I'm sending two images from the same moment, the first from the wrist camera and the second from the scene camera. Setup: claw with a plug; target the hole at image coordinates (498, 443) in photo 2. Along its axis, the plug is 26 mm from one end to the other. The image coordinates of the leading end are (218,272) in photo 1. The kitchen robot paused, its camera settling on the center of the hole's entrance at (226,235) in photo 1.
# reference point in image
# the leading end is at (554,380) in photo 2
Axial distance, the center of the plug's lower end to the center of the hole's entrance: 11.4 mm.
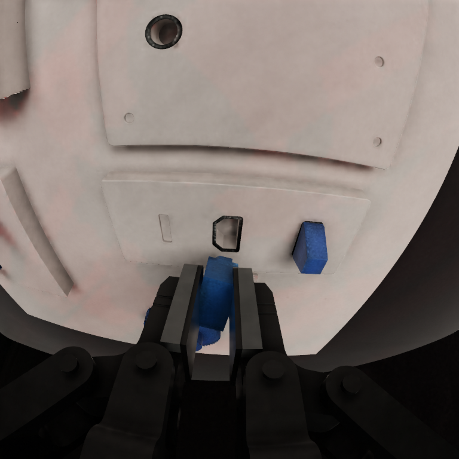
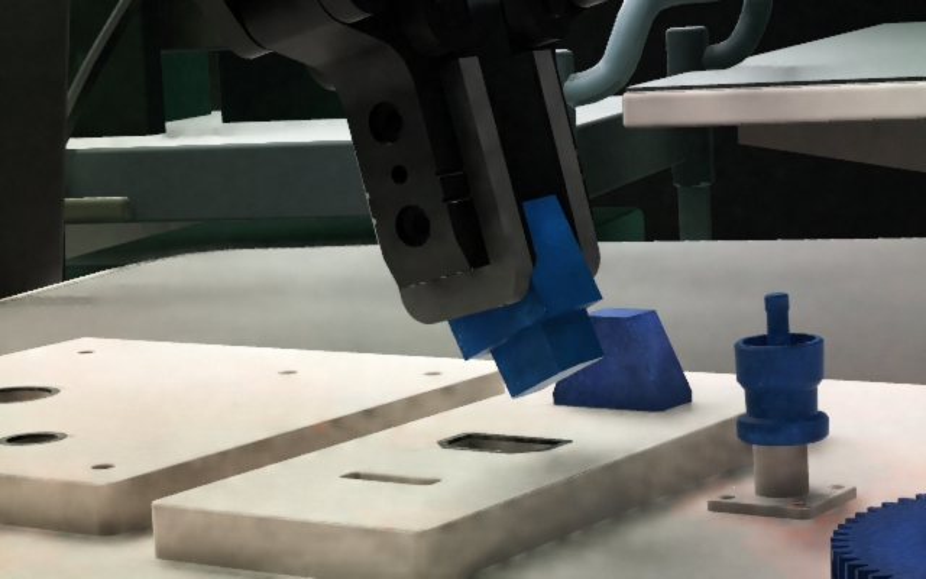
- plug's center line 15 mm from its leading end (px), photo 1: (216,289)
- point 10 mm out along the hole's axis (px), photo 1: (225,251)
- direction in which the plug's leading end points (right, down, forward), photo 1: [0.00, -0.28, 0.96]
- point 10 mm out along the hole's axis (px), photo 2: (495,381)
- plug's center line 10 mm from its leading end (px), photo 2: (528,321)
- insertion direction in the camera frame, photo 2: [0.05, 0.99, 0.13]
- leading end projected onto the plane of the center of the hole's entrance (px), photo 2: (557,452)
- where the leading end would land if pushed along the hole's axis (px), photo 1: (220,254)
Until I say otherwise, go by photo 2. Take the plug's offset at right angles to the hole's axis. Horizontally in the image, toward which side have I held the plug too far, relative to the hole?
The right.
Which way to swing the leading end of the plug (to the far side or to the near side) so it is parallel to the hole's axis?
far side
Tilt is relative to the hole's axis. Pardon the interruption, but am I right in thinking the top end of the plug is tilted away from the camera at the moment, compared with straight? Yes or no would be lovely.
Yes
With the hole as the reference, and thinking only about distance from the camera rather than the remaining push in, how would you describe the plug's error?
Closer to the camera than the target
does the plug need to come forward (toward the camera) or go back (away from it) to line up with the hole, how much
back, 9 mm
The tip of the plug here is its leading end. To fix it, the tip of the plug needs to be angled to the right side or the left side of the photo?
It needs to be angled to the left side.
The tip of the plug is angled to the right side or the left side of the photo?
It is angled to the right side.
